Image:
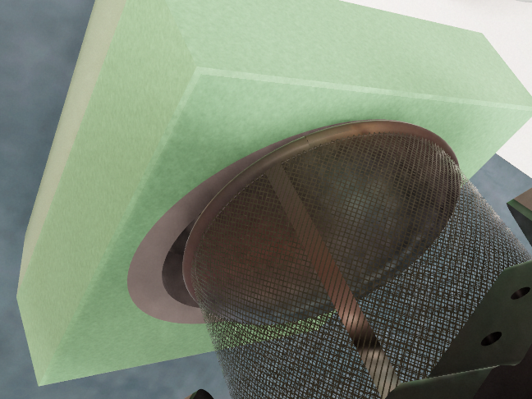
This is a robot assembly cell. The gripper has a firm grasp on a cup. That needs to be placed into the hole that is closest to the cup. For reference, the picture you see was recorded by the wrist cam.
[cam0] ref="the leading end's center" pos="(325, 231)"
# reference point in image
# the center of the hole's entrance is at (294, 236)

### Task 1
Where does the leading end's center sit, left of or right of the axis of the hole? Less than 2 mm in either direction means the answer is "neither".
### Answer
right

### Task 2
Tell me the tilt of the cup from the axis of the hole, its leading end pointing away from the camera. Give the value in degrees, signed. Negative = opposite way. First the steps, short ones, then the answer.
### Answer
Leading end at (325, 231)
30 mm back along its center line: (369, 317)
If it were straight, that would be at (372, 322)
The difference has a component of 4.8 px towards the camera
At about 1.06 px/mm, that's 4.8 / 1.06 = 4.5 mm
Its back end leans asin(4.5 / 30) = 9° that way, so its leading end points away from the camera
So: +9

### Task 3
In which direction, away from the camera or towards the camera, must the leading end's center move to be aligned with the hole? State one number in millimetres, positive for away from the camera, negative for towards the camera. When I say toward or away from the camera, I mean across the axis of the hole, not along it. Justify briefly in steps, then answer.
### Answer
Leading end at (325, 231), hole at (294, 236)
Gap along the axis ≈ 10.3 mm
Pushed straight in, it lands at (311, 203)
Its miss has a component of 22.3 px towards the camera
Scale that way ≈ 1.46 px/mm
Offset = 22.3 / 1.46 = 15.3 mm
So: +15.3

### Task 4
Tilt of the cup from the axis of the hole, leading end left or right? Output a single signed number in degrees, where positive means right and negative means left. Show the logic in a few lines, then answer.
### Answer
Leading end at (325, 231)
30 mm back along its center line: (369, 317)
If it were straight, that would be at (372, 322)
The difference has a component of 1.4 px left
At about 3.78 px/mm, that's 1.4 / 3.78 = 0.4 mm
Its back end leans asin(0.4 / 30) = 1° that way, so its leading end points right
So: +1
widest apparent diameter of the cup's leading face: 297 px
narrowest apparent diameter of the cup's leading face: 166 px
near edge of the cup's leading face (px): (284, 141)
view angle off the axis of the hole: 65 degrees
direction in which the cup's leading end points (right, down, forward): [-0.36, -0.74, 0.57]
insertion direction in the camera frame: [-0.41, -0.80, 0.44]
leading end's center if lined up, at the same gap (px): (308, 263)
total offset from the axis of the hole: 17.8 mm
